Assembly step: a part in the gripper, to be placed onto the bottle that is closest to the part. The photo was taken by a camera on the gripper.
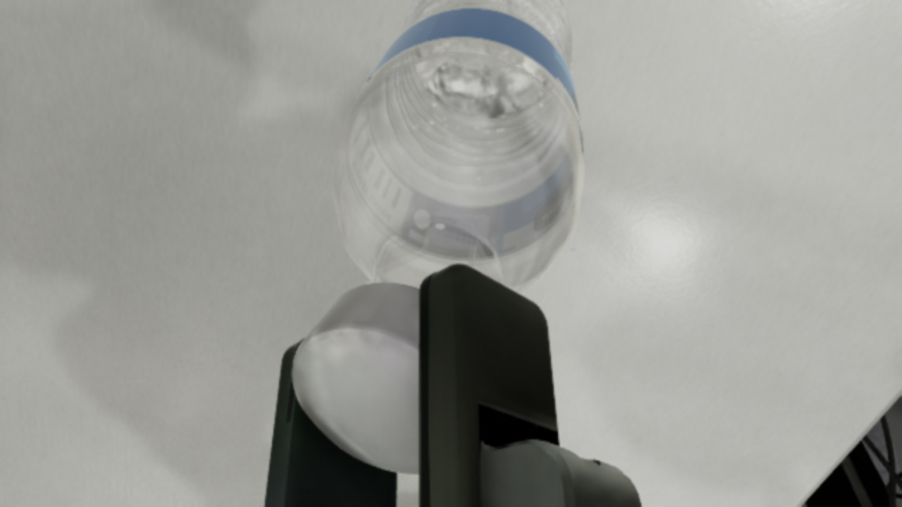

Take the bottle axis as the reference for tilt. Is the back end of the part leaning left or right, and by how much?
Left, 12°
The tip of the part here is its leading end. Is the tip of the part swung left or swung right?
It's swung right.
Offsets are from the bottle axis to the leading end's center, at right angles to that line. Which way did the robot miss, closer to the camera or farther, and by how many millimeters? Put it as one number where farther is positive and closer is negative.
-2 mm
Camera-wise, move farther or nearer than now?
Farther
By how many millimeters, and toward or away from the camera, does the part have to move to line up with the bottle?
2 mm away from the camera.
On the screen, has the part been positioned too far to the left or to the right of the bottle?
It has been positioned too far to the left.
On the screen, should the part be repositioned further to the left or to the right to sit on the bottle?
It should be repositioned further to the right.
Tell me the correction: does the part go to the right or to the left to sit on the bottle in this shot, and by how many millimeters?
To the right, 2 millimeters
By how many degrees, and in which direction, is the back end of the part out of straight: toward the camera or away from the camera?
4°, away from the camera
